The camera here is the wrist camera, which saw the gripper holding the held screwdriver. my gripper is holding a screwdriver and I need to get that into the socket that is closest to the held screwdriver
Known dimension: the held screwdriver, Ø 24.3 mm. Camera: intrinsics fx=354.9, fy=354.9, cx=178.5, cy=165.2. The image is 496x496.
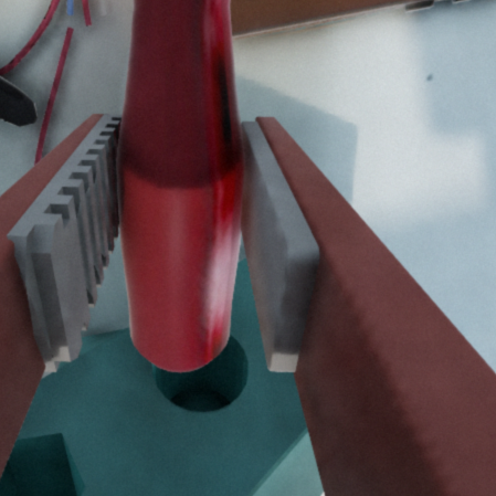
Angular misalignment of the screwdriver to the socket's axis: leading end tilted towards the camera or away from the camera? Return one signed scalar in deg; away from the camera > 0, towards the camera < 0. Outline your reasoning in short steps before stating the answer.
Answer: Leading end at (179, 341)
50 mm back along its center line: (181, 132)
If it were straight, that would be at (173, 137)
The difference has a component of 5.6 px away from the camera
At about 1.73 px/mm, that's 5.6 / 1.73 = 3.2 mm
Its back end leans asin(3.2 / 50) = 4° that way, so its leading end points towards the camera
=> -4

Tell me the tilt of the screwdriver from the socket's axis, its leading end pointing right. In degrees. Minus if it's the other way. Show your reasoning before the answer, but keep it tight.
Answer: Leading end at (179, 341)
50 mm back along its center line: (181, 132)
If it were straight, that would be at (173, 137)
The difference has a component of 7.3 px right
At about 5.5 px/mm, that's 7.3 / 5.5 = 1.3 mm
Its back end leans asin(1.3 / 50) = 1° that way, so its leading end points left
=> -1

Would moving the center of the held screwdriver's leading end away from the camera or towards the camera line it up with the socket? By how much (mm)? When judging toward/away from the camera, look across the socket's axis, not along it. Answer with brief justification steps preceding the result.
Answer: Leading end at (179, 341), socket at (200, 362)
Gap along the axis ≈ 14.1 mm
Pushed straight in, it lands at (181, 382)
Its miss has a component of 19.7 px towards the camera
Scale that way ≈ 3.64 px/mm
Offset = 19.7 / 3.64 = 5.4 mm
=> 5.4 mm away

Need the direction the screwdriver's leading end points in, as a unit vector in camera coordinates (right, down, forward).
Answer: [0.00, 0.94, 0.33]
